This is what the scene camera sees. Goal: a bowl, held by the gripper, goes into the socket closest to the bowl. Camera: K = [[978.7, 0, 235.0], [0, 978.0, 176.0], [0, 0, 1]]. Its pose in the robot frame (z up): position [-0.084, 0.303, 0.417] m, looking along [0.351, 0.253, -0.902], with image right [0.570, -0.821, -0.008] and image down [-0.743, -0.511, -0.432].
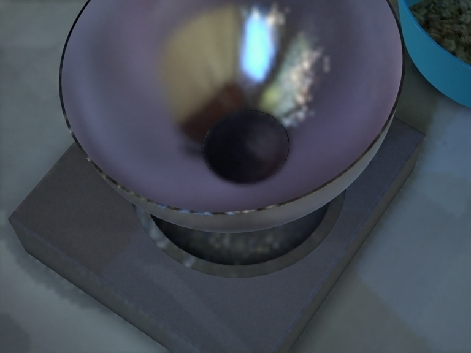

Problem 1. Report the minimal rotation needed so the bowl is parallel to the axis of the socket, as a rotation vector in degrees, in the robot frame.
[6, 1, 0]

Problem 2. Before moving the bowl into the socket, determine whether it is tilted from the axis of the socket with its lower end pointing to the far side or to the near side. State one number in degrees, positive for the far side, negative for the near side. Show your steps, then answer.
Lower end at (246, 147)
50 mm back along its center line: (232, 79)
If it were straight, that would be at (247, 83)
The difference has a component of 4.9 px to the far side
At about 2.37 px/mm, that's 4.9 / 2.37 = 2.1 mm
Its top leans asin(2.1 / 50) = 2° that way, so its lower end points to the near side
So: -2

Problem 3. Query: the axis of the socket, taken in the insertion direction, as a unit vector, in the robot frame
[0.00, 0.00, -1.00]

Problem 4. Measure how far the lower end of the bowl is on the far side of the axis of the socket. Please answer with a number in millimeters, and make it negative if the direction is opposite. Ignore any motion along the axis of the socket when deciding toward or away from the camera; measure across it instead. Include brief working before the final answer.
Lower end at (246, 147), socket at (237, 175)
Gap along the axis ≈ 14.0 mm
Pushed straight in, it lands at (246, 162)
Its miss has a component of 12.7 px to the far side
Scale that way ≈ 2.14 px/mm
Offset = 12.7 / 2.14 = 5.9 mm
So: 5.9

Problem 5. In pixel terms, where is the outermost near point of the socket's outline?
(237, 265)

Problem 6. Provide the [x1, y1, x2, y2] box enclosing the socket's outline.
[142, 92, 333, 265]

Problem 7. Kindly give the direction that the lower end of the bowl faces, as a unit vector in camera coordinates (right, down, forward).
[0.11, 0.47, 0.88]

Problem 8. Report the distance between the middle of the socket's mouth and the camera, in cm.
40.9 cm
